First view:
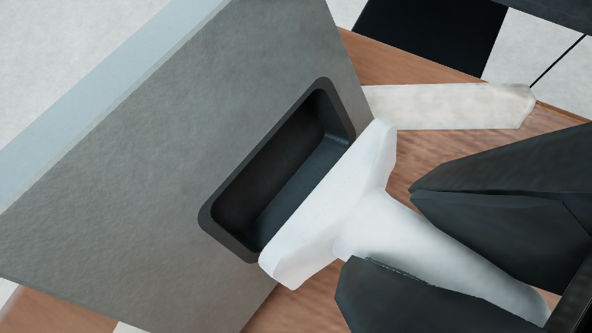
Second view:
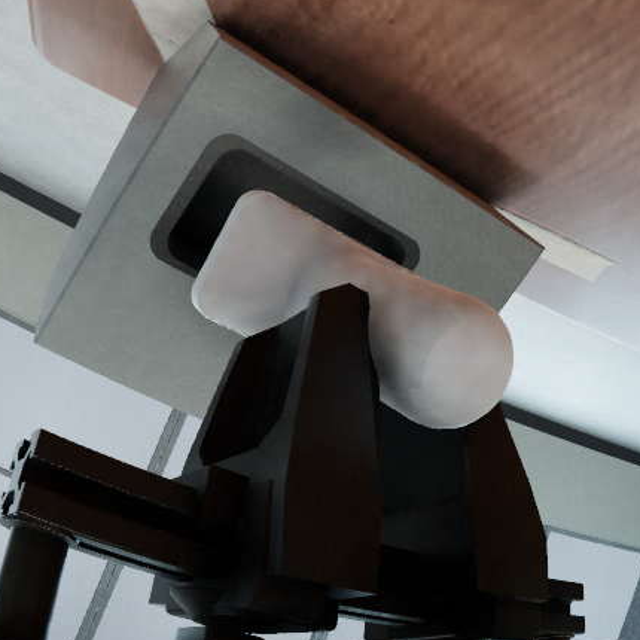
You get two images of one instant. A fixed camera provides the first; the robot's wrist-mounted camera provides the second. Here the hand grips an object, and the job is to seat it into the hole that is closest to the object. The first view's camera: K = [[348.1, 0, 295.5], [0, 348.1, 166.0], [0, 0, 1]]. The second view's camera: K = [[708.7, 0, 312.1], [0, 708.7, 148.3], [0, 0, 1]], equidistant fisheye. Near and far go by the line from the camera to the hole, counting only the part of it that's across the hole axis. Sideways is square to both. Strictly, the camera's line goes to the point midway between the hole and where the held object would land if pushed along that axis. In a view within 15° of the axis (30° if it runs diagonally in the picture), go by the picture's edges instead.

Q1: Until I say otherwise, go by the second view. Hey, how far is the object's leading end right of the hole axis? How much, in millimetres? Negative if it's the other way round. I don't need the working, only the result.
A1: +1
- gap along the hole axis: 19 mm
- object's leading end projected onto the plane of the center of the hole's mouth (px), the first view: (284, 176)
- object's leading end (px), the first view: (328, 200)
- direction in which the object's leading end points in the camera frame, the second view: [-0.40, -0.03, 0.92]
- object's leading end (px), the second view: (316, 295)

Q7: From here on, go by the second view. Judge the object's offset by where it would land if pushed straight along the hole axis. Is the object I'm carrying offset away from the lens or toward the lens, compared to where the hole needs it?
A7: It's offset away from the lens.

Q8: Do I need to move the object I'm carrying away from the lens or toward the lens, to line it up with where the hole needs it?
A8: I need to move it toward the lens.
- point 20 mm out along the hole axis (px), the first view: (335, 197)

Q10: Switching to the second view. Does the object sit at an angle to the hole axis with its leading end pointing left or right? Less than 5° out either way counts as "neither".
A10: left
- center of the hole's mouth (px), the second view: (291, 250)
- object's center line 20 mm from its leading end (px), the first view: (391, 245)
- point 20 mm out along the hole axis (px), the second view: (311, 291)

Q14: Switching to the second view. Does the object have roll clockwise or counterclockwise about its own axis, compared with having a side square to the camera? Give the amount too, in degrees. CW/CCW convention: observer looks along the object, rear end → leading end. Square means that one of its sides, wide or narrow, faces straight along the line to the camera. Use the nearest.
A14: 0.7° counterclockwise
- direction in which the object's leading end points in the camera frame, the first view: [-0.73, -0.50, 0.47]
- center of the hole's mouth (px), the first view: (288, 172)
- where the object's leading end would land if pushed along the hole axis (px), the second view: (296, 256)
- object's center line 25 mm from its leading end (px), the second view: (376, 325)
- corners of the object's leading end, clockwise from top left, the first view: (380, 109), (382, 158), (282, 281), (251, 260)

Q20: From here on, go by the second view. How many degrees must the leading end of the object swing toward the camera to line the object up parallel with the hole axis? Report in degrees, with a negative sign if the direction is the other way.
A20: +8.0

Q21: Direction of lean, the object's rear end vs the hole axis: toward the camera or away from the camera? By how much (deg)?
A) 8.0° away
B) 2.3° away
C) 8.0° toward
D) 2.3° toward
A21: C

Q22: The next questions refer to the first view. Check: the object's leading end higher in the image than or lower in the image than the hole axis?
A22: lower

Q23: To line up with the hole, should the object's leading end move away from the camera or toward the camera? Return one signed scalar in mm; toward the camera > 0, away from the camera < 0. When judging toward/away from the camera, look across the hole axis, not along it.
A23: -1

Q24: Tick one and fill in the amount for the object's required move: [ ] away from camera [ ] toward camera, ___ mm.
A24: Away from camera, 1 mm

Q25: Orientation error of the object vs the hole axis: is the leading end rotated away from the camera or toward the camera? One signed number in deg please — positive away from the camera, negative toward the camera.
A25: -16.1
